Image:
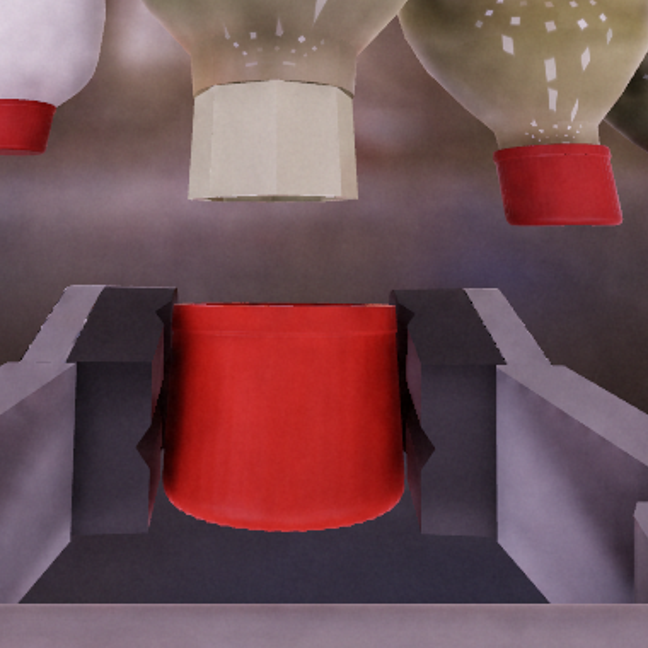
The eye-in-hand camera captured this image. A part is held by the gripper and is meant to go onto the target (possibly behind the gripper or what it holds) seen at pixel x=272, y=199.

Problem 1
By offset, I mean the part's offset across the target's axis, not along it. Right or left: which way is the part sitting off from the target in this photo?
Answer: right
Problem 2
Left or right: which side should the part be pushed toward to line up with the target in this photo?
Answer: left
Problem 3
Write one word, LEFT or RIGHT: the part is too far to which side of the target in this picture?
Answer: RIGHT
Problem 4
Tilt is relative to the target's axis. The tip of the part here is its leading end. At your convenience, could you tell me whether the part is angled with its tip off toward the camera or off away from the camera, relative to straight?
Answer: Away
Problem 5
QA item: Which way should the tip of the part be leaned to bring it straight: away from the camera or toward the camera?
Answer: The tip should be leaned 4.7° toward the camera.
